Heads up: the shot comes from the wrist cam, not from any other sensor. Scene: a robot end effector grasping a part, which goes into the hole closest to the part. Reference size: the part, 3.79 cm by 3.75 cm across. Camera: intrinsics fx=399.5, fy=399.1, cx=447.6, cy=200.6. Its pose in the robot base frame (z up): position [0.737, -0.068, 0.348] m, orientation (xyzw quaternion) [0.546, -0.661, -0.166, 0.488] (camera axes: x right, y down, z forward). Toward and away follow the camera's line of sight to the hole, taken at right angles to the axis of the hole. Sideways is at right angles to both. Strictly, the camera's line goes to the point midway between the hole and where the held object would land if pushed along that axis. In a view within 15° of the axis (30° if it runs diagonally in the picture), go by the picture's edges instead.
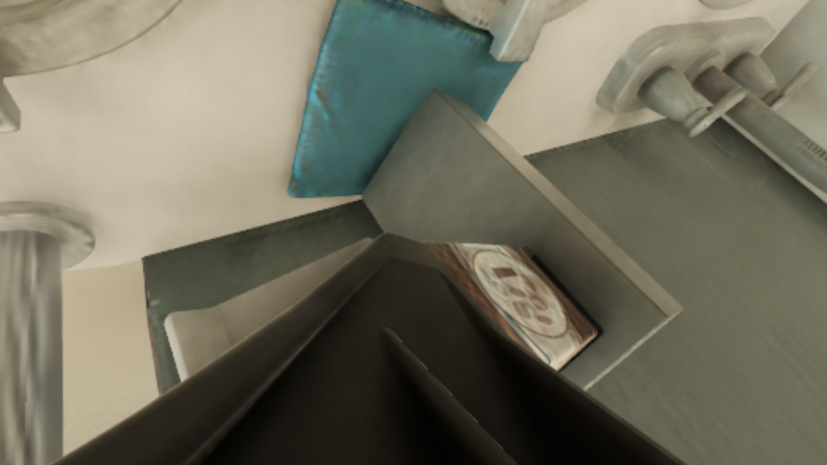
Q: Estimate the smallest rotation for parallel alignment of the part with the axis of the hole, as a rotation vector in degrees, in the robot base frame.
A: [-2, 2, 4]

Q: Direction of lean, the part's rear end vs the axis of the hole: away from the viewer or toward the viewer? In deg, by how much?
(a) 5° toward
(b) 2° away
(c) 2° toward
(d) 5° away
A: a

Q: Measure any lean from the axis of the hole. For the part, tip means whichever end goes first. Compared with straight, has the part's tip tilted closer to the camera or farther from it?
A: Farther from the camera.

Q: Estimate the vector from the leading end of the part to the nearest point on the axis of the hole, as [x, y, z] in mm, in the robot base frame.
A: [-0.2, 0.2, 0.1]

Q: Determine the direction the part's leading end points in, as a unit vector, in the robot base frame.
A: [-0.70, -0.71, -0.04]

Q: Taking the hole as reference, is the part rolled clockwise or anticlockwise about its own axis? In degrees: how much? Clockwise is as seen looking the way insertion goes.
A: Anticlockwise, 1°

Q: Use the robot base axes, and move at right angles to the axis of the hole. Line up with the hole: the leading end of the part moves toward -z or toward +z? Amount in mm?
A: +z, 0.1 mm

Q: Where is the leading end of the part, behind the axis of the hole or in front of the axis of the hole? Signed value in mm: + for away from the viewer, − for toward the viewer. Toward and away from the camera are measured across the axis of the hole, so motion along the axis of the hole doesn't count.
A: -0.3

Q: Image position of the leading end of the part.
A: (517, 323)

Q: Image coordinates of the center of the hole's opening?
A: (526, 321)

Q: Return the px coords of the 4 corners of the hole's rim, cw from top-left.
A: (525, 243), (605, 331), (526, 402), (464, 312)

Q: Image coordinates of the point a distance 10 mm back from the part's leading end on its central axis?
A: (504, 327)

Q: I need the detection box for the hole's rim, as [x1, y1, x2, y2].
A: [464, 243, 605, 402]

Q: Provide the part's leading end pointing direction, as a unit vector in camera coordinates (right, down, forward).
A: [0.56, 0.11, 0.82]

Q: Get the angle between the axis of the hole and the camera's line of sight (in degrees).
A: 29°

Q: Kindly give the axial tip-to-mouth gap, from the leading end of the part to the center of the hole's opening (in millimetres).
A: 6.5 mm

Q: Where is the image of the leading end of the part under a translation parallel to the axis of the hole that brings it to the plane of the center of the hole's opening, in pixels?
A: (526, 320)
